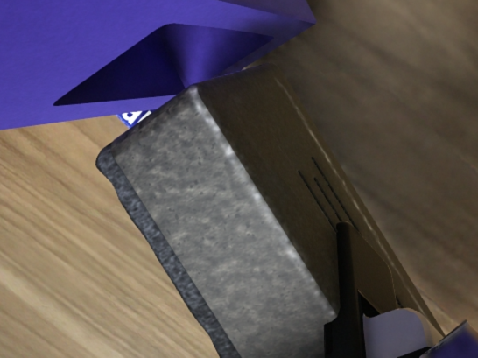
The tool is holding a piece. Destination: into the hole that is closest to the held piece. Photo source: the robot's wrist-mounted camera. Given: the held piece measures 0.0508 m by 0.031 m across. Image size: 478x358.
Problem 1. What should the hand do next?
Swing the piece's rear end 6° left and 4° towards the camera, pivoting on its leading end. Shift the piece 5 mm towards the camera. Then push it straight in.
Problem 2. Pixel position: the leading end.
[194, 100]
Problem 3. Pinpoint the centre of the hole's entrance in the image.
[179, 66]
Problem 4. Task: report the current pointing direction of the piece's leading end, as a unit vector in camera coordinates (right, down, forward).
[-0.53, -0.85, -0.04]
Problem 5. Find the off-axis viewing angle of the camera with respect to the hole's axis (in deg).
75°
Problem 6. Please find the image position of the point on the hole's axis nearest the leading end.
[193, 95]
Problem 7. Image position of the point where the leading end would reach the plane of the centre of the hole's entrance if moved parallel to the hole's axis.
[180, 72]
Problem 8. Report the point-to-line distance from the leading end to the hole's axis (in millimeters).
5 mm
